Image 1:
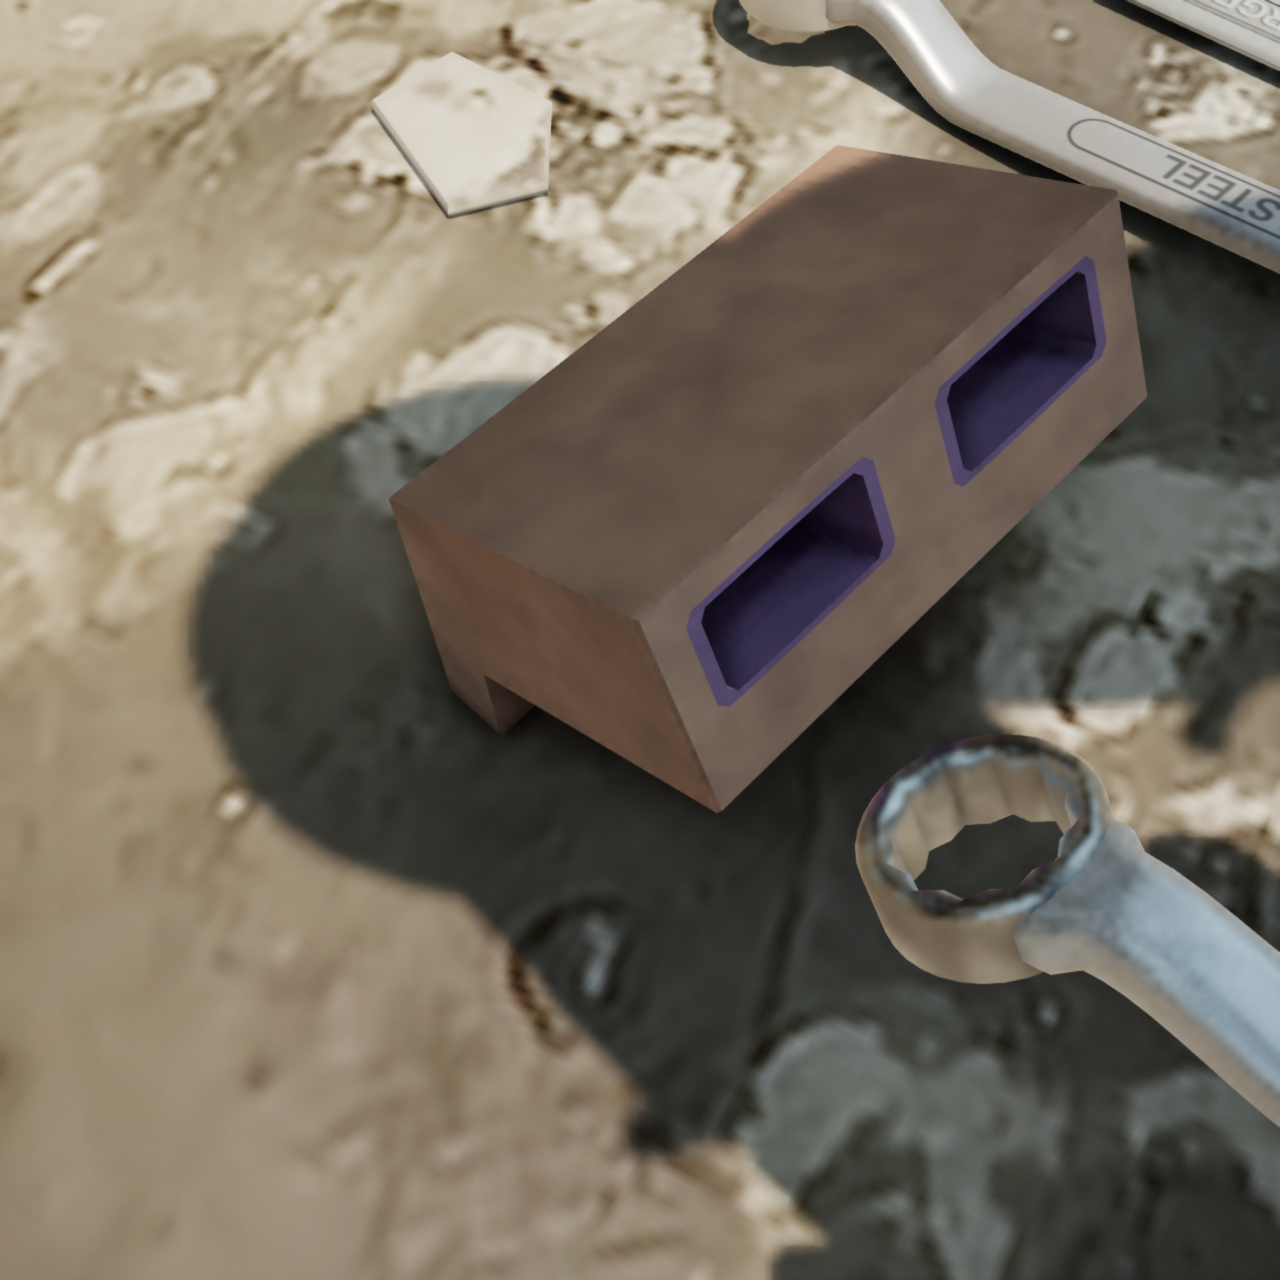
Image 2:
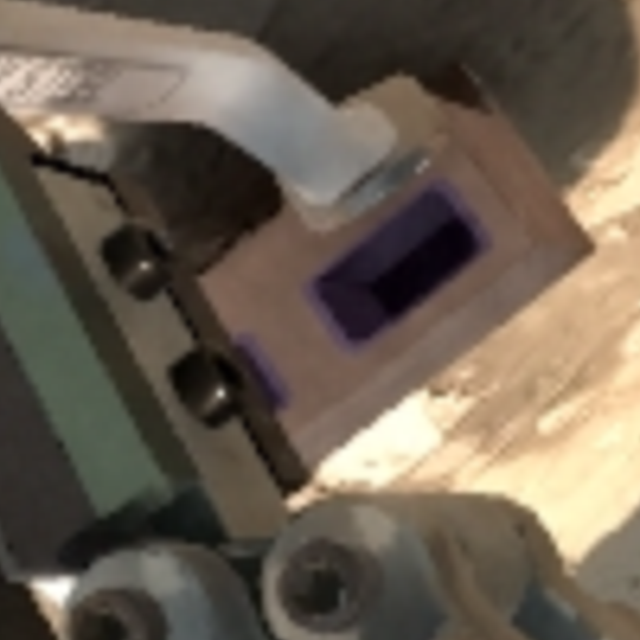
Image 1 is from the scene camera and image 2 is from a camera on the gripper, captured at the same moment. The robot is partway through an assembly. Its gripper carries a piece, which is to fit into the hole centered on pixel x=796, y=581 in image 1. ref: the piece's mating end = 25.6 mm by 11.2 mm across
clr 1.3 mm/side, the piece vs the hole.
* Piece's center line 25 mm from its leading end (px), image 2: (338, 153)
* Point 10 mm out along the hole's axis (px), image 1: (858, 608)

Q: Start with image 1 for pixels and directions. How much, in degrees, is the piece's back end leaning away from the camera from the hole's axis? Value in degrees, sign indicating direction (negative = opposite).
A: -4

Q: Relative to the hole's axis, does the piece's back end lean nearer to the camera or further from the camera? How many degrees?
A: Nearer, 4°

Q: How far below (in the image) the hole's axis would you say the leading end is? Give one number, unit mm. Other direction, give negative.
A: +18.5

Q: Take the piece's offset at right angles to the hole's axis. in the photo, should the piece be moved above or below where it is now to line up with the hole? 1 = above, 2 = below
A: 1
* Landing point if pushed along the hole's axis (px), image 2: (435, 165)
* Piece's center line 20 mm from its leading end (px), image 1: (1046, 881)

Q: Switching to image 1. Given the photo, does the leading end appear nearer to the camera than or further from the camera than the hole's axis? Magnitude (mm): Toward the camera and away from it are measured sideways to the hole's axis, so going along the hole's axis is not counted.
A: Nearer, 0.3 mm
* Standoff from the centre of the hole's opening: 26.6 mm

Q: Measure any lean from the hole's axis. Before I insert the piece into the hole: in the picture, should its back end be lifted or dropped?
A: Dropped

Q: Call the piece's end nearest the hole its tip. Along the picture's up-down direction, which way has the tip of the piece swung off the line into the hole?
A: Downward
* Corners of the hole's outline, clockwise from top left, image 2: (309, 284), (436, 183), (484, 247), (355, 349)
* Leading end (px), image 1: (895, 811)
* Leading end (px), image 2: (386, 154)
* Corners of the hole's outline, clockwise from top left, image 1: (697, 613), (860, 466), (885, 552), (731, 697)
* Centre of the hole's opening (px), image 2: (395, 266)
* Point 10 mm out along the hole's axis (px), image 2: (376, 266)
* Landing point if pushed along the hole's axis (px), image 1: (726, 721)
